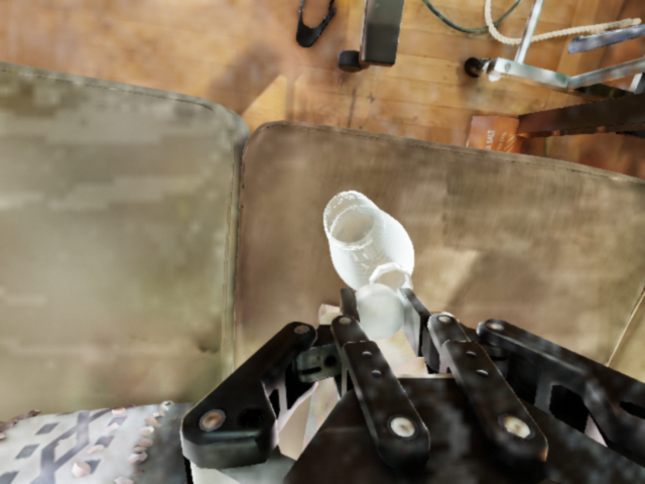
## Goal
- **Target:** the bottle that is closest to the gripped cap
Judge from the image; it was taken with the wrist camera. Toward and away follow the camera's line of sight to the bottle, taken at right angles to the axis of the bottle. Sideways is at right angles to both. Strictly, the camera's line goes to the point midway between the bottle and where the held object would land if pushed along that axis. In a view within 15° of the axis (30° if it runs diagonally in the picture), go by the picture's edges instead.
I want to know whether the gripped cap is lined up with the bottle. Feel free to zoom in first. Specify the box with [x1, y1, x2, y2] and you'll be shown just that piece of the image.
[280, 220, 430, 370]
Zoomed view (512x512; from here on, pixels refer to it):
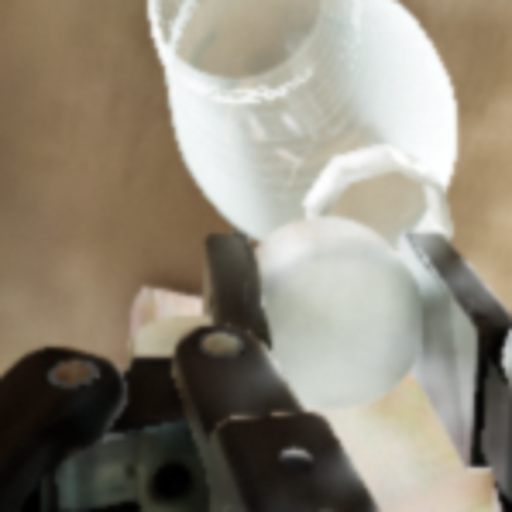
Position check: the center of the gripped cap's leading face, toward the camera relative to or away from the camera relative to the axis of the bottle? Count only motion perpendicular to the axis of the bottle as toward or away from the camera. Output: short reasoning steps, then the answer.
Leading end at (321, 299), bottle at (384, 228)
Gap along the axis ≈ 5.0 mm
Pushed straight on, it lands at (315, 284)
Its miss has a component of 22.2 px away from the camera
Scale that way ≈ 5.07 px/mm
Offset = 22.2 / 5.07 = 4.4 mm
Answer: Away
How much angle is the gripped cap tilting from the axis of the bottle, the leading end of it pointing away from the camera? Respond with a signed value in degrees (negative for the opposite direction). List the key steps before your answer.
If it were straight, the gripped cap would be seen about 33° from end-on
It's seen about 24° from end-on
Its rear end leans 33 - 24 = 9° toward the camera, so its leading end points away from the camera
Answer: 9
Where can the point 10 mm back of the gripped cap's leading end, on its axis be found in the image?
(334, 323)
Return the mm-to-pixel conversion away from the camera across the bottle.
5.1
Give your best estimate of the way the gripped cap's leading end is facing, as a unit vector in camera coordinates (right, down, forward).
[-0.01, -0.15, 0.99]
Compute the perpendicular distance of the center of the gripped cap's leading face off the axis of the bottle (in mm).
15.6 mm
